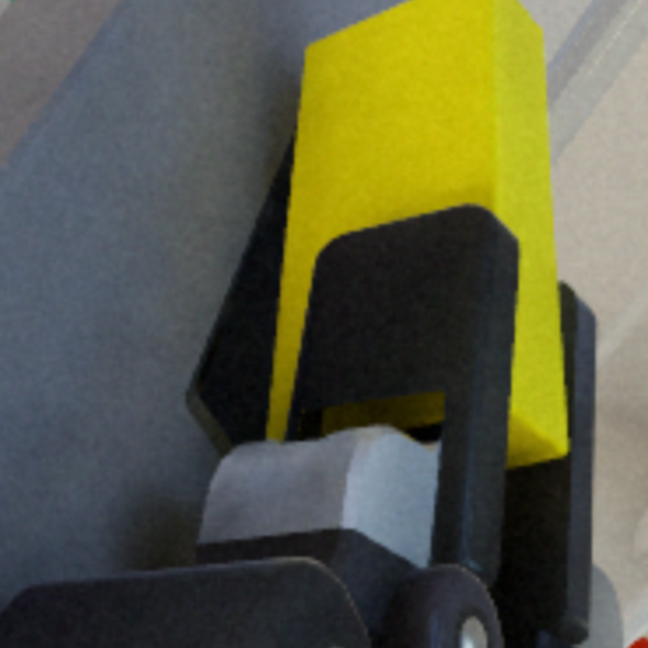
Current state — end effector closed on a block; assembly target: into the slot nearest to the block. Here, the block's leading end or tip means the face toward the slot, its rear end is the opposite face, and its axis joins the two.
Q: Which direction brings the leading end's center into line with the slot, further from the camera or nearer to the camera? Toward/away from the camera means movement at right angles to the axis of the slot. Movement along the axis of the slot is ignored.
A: further
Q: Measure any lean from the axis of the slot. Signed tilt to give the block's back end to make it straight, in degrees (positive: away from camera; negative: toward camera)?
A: +6°
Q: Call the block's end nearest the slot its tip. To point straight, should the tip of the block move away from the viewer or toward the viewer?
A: toward
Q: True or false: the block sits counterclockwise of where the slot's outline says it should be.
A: True.
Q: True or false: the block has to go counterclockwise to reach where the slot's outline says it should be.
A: False.
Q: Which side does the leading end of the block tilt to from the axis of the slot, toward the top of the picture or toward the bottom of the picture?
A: down
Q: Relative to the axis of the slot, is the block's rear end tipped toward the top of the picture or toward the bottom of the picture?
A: up
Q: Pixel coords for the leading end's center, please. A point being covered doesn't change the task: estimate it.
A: (320, 258)
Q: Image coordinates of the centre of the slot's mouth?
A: (301, 262)
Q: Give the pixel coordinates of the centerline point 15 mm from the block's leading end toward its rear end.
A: (423, 222)
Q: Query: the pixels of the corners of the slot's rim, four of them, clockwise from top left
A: (320, 73), (374, 175), (275, 506), (193, 388)
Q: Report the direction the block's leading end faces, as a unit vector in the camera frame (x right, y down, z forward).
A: [-0.85, 0.32, 0.42]
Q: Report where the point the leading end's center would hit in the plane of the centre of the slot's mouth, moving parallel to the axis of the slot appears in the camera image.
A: (276, 269)
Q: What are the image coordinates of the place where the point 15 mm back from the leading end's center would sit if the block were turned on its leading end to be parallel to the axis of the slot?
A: (431, 229)
